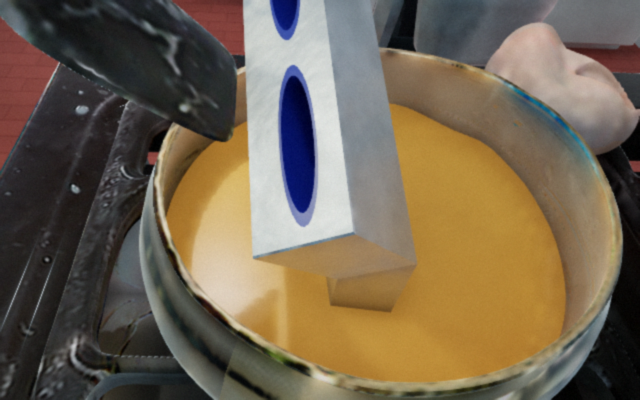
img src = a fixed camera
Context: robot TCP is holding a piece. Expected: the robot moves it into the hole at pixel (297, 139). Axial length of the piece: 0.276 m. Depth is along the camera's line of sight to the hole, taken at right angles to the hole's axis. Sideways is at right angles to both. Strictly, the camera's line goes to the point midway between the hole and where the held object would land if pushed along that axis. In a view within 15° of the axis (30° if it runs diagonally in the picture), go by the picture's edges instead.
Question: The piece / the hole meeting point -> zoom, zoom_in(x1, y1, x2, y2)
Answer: zoom_in(60, 0, 370, 310)
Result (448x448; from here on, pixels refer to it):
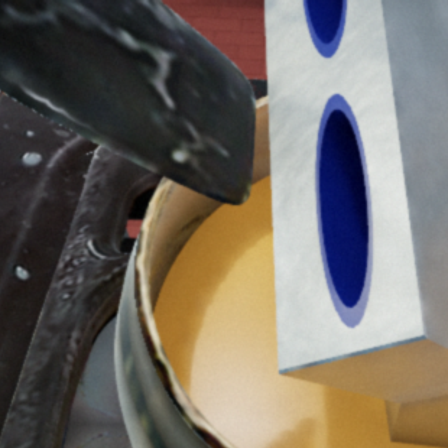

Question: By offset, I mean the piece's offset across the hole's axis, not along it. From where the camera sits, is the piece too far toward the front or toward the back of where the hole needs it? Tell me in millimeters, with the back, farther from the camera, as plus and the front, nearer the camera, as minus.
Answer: +25.5 mm

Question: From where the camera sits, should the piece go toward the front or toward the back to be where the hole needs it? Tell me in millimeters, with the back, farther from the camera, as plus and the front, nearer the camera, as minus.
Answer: -25.5 mm

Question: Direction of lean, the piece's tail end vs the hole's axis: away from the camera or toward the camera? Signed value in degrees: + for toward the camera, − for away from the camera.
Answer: -9

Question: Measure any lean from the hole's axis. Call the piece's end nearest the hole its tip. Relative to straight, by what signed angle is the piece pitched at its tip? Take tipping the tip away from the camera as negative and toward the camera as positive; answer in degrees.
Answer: +9°

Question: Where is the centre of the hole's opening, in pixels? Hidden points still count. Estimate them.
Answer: (342, 202)

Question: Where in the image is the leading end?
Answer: (254, 145)

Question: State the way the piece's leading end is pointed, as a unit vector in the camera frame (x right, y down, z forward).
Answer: [0.60, 0.32, 0.73]

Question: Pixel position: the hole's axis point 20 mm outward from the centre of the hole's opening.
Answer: (280, 156)

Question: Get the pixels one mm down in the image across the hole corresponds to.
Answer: 5.1

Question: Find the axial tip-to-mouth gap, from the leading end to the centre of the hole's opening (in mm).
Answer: 4.7

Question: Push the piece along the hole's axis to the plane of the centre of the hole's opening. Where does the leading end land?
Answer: (268, 155)
